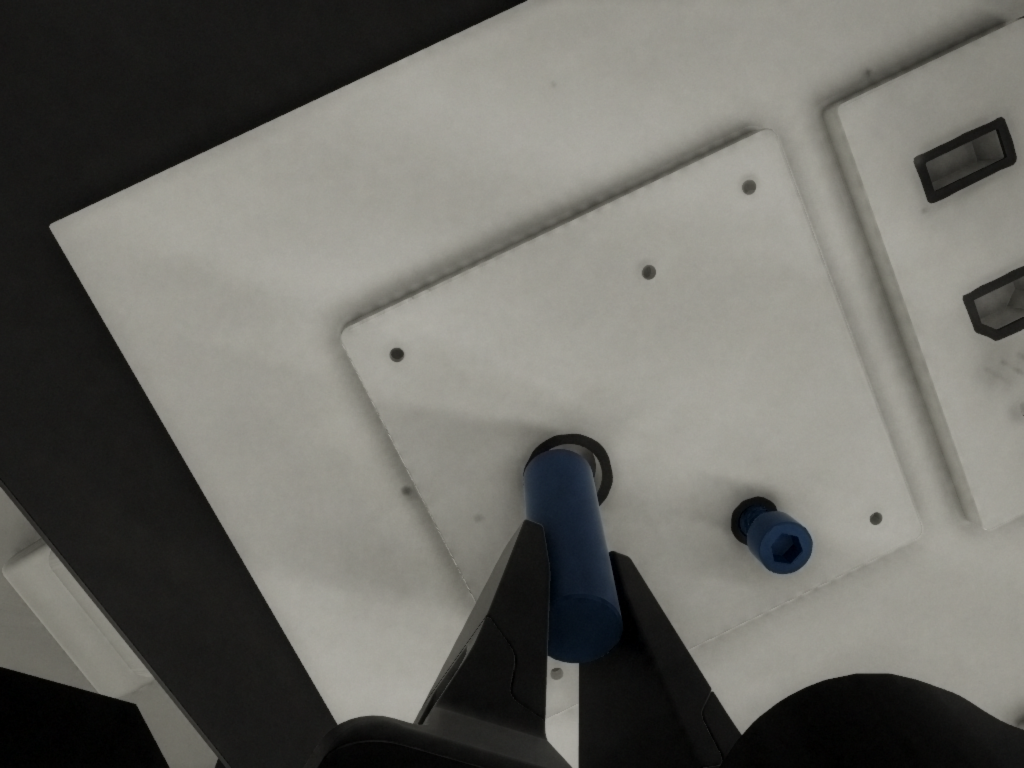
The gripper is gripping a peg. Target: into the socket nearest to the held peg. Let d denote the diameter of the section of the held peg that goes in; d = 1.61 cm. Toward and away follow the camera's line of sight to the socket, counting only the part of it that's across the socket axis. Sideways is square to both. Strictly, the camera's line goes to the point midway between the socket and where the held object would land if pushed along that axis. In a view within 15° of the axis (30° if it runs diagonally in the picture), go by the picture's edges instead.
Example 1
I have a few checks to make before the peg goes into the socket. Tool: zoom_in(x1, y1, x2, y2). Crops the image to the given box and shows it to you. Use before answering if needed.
zoom_in(390, 380, 700, 690)
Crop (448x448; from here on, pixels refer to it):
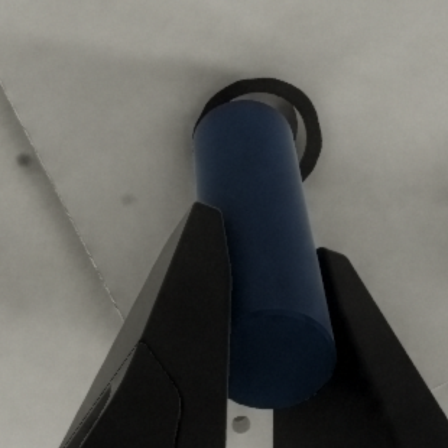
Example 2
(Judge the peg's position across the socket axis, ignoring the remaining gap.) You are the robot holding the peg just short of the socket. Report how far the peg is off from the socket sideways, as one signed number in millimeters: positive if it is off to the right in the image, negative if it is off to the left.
-2.0 mm
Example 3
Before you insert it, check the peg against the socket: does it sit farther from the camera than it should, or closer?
Closer
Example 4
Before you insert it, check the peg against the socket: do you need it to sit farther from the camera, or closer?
Farther
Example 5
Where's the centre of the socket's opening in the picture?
(257, 142)
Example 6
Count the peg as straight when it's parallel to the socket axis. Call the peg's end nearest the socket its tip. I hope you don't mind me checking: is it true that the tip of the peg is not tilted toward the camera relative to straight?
No
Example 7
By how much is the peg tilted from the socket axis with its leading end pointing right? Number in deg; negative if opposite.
11
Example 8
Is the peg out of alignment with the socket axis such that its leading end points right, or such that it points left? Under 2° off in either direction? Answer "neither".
right
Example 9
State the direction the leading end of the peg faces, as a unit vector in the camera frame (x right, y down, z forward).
[-0.02, -0.44, 0.90]
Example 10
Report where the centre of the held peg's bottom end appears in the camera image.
(242, 141)
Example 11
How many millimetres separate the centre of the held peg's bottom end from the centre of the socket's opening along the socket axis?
8.5 mm
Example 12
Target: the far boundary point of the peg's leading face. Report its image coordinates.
(265, 178)
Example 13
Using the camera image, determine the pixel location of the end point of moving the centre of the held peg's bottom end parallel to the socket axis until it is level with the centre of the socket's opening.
(234, 126)
